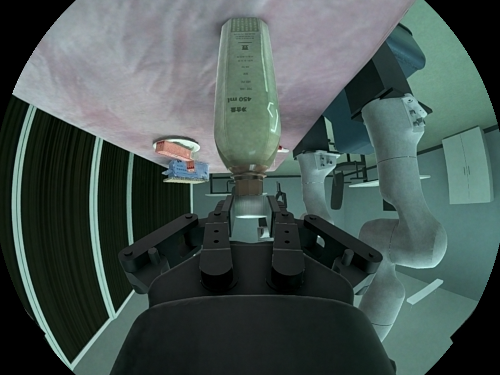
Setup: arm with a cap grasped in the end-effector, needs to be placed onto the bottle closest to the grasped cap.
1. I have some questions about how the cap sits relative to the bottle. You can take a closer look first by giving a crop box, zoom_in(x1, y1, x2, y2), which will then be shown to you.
zoom_in(210, 170, 310, 270)
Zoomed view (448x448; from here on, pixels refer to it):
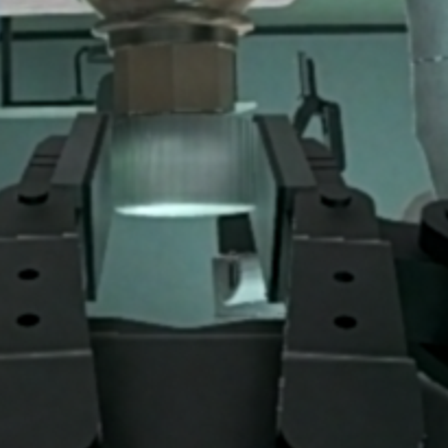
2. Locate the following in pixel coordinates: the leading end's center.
[184, 127]
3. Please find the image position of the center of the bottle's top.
[175, 114]
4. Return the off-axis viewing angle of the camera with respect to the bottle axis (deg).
88
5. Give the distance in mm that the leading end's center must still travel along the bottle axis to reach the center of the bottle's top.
2.6 mm
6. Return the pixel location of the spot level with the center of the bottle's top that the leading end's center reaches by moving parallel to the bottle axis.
[183, 113]
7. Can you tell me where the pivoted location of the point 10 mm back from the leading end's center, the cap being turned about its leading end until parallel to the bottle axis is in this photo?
[185, 178]
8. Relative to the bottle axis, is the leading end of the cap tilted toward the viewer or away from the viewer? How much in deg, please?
9 degrees away
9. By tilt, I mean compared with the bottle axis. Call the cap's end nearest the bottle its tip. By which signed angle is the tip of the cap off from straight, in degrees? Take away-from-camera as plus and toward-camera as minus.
+9°
